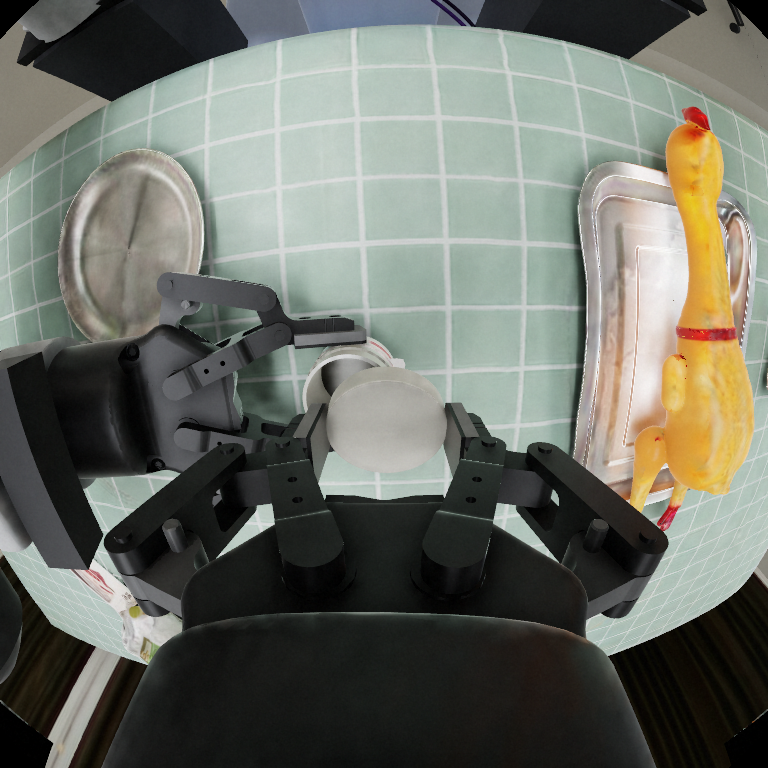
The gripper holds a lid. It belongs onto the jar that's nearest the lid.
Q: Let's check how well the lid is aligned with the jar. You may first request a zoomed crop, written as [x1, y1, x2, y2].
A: [240, 310, 530, 600]
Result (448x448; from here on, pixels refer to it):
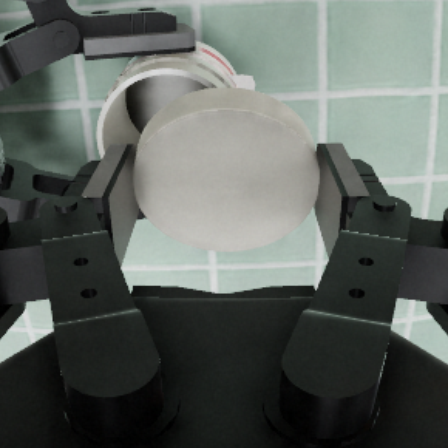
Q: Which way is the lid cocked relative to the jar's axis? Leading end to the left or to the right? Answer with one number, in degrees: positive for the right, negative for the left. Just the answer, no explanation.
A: -1.8
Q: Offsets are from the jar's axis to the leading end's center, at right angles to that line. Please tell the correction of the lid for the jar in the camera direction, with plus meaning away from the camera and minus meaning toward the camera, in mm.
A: -1.1 mm
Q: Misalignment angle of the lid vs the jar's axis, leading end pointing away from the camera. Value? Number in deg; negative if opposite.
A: -15.3
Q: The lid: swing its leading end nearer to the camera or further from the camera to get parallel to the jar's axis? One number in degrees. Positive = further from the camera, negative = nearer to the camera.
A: 15.3
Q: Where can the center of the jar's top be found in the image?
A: [168, 140]
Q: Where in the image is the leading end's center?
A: [226, 163]
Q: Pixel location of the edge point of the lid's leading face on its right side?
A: [313, 172]
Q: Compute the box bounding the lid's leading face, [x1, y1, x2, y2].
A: [137, 86, 315, 227]
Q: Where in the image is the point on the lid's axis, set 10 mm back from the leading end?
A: [226, 186]
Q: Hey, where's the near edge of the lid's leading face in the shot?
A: [240, 87]
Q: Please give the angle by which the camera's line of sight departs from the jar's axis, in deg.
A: 21.8°
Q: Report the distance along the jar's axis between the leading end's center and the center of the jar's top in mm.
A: 9.8 mm
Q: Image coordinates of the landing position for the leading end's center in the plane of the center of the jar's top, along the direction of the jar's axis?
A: [226, 151]
